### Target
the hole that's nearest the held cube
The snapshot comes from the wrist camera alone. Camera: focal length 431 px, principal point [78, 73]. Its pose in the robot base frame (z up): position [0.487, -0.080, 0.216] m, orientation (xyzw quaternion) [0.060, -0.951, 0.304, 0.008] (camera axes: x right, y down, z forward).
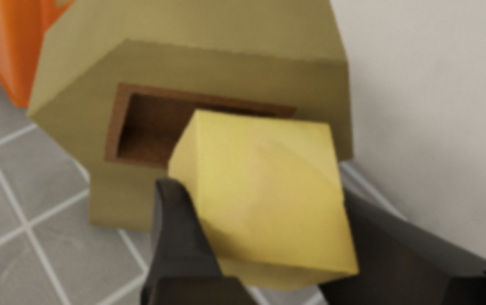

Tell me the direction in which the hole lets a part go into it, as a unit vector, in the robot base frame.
[-0.01, -1.00, 0.00]
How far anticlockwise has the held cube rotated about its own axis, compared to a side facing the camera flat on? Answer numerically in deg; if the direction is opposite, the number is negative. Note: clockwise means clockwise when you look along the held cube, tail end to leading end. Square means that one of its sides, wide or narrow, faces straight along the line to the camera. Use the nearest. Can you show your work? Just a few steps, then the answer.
Across its leading end, its midline runs from [179, 136] to [300, 149]
Square to the camera, that would run from [178, 145] to [307, 139]
So it's rolled about 22° clockwise
So: -22
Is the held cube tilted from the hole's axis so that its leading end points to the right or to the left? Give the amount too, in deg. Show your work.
Leading end at [239, 142]
30 mm back along its center line: [251, 254]
If it were straight, that would be at [251, 252]
The difference has a component of 1.1 px to the right
At about 4.35 px/mm, that's 1.1 / 4.35 = 0.3 mm
Its tail end leans asin(0.3 / 30) = 1° that way, so its leading end points to the left
So: 1° left
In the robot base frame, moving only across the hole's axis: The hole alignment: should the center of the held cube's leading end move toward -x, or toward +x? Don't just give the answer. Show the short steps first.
Move to the right ≈ -14.5 mm, along [-0.95, 0.01, 0.32]
Move away from the viewer ≈ 1.1 mm, along [-0.32, 0.00, -0.95]
x: -14.5 × -0.95 + 1.1 × -0.32 = 13.4 mm
So: +x
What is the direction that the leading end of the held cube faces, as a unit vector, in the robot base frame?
[0.01, -1.00, 0.06]
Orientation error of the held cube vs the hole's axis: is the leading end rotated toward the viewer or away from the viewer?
Toward
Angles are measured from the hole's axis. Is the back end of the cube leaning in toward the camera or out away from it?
away
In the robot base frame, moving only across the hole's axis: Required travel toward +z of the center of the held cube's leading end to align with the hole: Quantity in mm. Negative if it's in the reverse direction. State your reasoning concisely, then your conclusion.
Move to the right ≈ -14.5 mm, along [-0.95, 0.01, 0.32]
Move away from the viewer ≈ 1.1 mm, along [-0.32, 0.00, -0.95]
z: -14.5 × 0.32 + 1.1 × -0.95 = -5.7 mm
So: -5.7
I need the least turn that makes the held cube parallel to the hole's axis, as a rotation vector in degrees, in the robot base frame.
[3, 0, -2]
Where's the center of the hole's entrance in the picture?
[187, 138]
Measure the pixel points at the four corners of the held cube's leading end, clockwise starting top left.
[195, 107], [333, 122], [274, 170], [166, 159]
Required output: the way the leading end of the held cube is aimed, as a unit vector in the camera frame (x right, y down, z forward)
[0.10, -0.84, 0.53]
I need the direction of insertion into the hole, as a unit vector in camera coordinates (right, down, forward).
[0.12, -0.81, 0.58]
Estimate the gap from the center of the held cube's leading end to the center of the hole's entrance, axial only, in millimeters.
2.4
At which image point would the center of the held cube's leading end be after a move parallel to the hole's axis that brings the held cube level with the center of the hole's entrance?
[238, 135]
